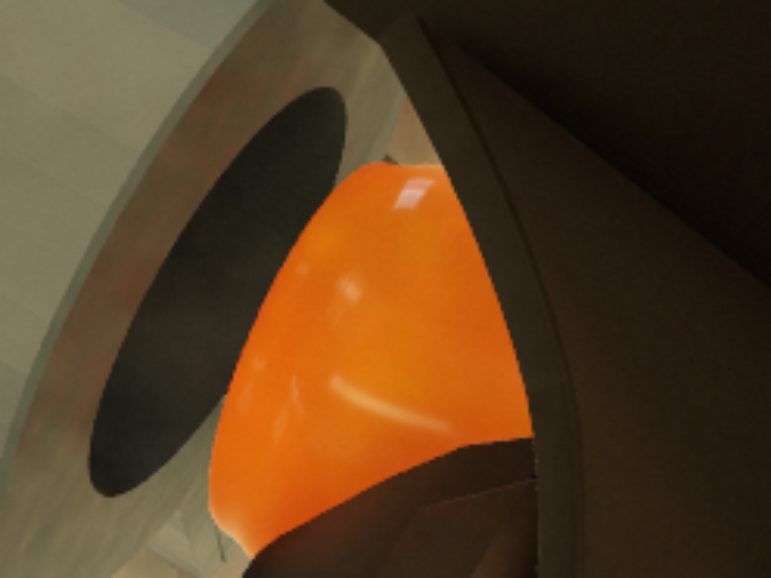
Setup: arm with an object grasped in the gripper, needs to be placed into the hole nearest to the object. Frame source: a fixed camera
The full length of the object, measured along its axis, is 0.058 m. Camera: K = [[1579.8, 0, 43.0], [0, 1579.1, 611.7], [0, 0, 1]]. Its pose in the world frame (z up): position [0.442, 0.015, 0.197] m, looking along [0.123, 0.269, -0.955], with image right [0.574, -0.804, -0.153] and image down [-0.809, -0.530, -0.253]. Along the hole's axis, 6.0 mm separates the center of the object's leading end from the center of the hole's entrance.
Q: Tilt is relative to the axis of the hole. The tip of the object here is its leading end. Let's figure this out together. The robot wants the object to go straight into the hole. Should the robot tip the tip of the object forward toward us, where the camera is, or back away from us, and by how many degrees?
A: Forward toward us, 2 degrees.
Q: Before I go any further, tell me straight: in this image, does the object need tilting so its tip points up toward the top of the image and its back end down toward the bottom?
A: Yes
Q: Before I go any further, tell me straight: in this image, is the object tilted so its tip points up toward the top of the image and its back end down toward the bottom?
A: No
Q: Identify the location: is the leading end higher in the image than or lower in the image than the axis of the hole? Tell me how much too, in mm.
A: Lower, 0.4 mm
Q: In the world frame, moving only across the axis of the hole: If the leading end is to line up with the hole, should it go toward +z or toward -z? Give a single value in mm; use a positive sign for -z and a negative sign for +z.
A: -1.9
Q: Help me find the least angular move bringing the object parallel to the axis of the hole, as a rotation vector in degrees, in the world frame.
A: [4, 0, -6]
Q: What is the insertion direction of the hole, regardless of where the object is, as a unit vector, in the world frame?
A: [0.00, 1.00, 0.00]
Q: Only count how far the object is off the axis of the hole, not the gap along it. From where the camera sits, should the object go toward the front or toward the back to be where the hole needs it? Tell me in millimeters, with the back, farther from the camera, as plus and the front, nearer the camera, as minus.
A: -1.9 mm
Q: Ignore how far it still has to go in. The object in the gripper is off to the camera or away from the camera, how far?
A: Away from the camera, 1.9 mm.
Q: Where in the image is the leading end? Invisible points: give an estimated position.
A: [289, 346]
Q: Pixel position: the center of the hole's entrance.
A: [221, 301]
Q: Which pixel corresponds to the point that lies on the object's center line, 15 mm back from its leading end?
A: [470, 420]
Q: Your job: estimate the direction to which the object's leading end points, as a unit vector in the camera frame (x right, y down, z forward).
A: [-0.84, -0.42, 0.33]
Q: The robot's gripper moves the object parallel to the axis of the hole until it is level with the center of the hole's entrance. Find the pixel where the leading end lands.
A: [224, 309]
